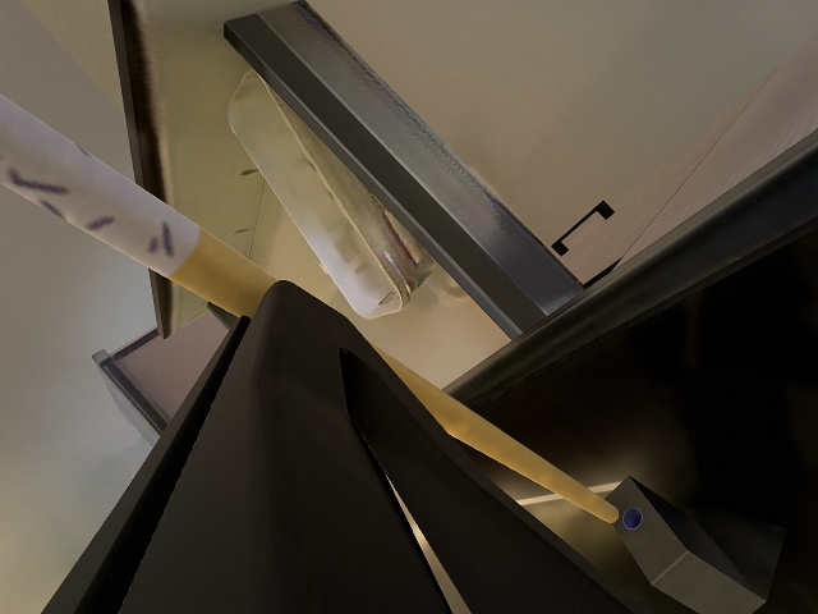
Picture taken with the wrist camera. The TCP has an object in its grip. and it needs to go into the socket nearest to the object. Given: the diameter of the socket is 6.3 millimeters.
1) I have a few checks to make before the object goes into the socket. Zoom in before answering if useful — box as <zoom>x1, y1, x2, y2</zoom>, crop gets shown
<zoom>520, 420, 670, 570</zoom>
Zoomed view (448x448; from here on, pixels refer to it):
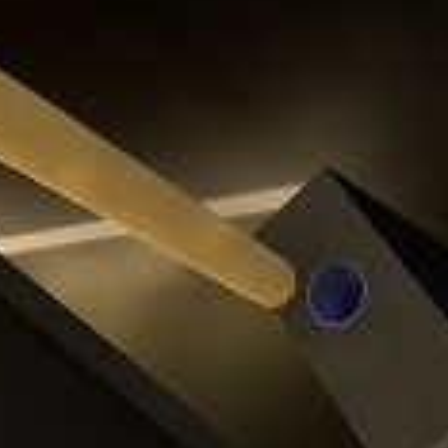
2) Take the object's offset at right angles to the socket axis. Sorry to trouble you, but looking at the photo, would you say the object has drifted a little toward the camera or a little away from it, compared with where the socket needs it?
away
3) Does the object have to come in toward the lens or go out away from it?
in
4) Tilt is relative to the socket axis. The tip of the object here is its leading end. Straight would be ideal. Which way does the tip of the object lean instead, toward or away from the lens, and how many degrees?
Away from the lens, 20°
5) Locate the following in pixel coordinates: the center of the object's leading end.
(273, 282)
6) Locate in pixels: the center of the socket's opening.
(336, 293)
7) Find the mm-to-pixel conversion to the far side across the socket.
8.4
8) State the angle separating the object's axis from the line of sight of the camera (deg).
23
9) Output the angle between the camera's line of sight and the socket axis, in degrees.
41
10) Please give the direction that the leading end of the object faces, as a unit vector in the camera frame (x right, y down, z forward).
[0.62, 0.48, 0.61]
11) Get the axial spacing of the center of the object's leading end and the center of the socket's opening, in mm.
4
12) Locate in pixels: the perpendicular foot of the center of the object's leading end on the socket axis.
(309, 276)
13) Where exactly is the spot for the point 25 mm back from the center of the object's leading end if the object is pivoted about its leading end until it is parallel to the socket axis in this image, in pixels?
(109, 178)
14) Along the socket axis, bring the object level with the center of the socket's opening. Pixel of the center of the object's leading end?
(300, 299)
